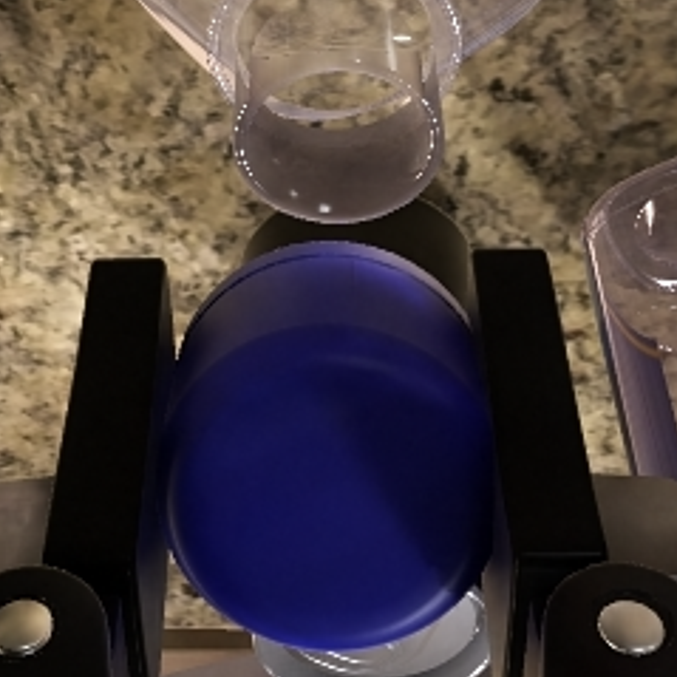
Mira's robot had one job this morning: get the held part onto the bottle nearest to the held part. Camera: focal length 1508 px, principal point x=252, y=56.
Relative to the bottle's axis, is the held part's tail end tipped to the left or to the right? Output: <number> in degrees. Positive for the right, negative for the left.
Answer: -0.8

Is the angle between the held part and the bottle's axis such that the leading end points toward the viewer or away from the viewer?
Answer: Away

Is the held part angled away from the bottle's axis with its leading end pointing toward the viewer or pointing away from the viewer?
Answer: Away

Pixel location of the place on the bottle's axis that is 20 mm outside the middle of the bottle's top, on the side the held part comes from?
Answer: x=342, y=264

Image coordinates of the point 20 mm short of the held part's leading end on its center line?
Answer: x=329, y=486

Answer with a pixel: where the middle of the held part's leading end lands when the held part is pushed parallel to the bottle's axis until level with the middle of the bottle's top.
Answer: x=323, y=142

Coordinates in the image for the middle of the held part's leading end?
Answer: x=330, y=388

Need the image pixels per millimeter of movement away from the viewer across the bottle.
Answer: 6.5

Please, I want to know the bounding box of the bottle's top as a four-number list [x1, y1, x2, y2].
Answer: [232, 60, 445, 223]

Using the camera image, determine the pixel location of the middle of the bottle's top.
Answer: x=338, y=145

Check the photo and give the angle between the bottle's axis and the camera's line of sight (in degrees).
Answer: 40.1°

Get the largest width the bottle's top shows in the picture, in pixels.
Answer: 214 px

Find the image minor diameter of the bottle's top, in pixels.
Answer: 162 px

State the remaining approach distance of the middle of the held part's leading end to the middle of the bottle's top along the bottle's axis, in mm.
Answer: 37.6 mm

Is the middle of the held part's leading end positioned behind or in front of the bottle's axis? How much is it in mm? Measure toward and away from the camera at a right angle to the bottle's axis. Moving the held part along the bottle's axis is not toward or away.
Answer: In front, 0.5 mm

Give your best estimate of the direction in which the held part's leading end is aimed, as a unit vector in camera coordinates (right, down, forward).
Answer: [0.06, -0.20, 0.98]
